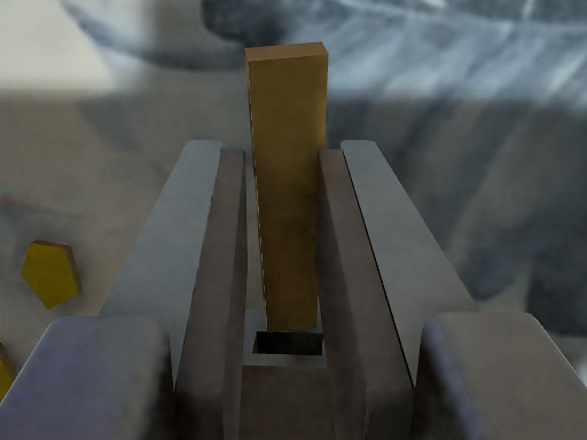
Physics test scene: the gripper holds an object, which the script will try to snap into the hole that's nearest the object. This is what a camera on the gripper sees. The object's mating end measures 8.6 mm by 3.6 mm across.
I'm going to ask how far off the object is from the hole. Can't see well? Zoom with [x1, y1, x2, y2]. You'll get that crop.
[220, 140, 490, 410]
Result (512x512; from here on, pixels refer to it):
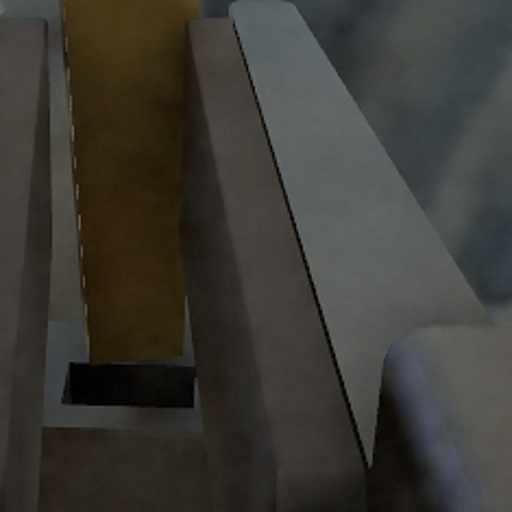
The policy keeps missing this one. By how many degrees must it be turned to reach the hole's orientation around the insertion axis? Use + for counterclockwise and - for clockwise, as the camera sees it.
-14°
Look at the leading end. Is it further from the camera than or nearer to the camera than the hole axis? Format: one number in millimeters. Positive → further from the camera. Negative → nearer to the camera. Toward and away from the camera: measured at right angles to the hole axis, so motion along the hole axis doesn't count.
4
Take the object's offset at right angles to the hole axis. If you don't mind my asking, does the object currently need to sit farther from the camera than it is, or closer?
closer
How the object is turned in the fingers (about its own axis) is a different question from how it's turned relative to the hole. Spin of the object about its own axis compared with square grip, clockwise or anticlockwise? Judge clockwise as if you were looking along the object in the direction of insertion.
Anticlockwise
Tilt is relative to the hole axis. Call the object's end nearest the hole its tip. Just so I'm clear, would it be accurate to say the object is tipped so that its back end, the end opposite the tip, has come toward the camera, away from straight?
Yes
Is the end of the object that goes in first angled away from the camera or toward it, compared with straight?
away
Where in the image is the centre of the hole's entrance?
[129, 384]
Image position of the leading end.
[133, 346]
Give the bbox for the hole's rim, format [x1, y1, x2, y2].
[60, 362, 195, 408]
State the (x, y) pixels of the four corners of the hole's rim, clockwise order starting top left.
[68, 362], [195, 366], [193, 408], [60, 404]
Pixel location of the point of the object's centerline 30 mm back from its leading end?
[130, 49]
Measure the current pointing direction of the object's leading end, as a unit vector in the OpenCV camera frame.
[0.01, 0.78, 0.62]
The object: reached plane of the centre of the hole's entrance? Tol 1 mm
Yes
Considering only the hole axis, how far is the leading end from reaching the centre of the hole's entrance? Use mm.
1 mm
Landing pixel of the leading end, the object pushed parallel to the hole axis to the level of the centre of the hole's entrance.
[133, 352]
